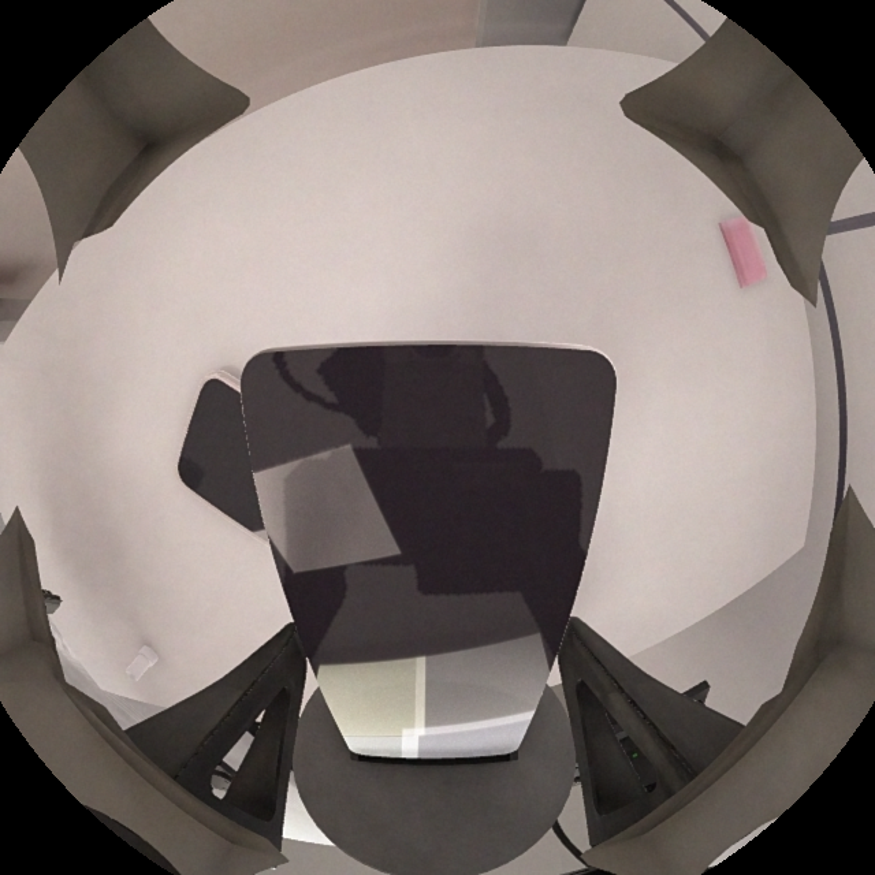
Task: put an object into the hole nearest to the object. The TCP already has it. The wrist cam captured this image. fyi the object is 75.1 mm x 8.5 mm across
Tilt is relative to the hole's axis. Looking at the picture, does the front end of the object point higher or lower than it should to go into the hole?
lower

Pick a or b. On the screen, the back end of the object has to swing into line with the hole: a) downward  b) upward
a

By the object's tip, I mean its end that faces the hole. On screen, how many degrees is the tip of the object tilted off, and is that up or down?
16.1°, down

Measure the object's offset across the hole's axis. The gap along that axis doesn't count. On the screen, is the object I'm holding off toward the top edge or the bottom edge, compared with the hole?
top

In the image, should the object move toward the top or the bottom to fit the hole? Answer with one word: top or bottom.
bottom
